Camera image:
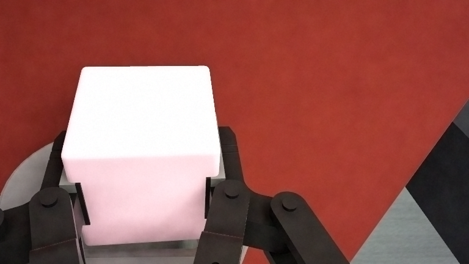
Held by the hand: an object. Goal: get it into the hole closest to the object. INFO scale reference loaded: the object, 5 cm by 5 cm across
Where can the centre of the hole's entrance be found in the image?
[134, 202]
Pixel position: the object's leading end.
[152, 194]
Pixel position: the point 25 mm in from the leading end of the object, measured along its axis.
[148, 153]
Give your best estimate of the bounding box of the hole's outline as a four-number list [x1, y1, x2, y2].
[69, 160, 198, 249]
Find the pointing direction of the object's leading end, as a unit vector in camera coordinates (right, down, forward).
[-0.07, 0.75, 0.66]
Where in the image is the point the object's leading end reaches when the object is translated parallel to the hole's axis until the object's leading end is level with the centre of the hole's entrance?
[149, 210]
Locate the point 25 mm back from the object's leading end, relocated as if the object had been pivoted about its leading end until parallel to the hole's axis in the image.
[161, 150]
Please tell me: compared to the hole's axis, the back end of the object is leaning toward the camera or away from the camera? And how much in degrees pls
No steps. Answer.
6° toward
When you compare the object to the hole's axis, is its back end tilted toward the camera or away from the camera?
Toward
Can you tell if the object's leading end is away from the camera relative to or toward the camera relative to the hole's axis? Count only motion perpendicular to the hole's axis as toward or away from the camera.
Toward
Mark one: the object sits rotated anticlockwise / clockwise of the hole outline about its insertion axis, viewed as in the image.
clockwise
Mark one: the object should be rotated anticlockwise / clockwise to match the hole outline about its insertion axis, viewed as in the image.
anticlockwise
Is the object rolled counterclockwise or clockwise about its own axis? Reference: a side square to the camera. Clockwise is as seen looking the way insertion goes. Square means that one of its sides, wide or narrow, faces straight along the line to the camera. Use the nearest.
Clockwise
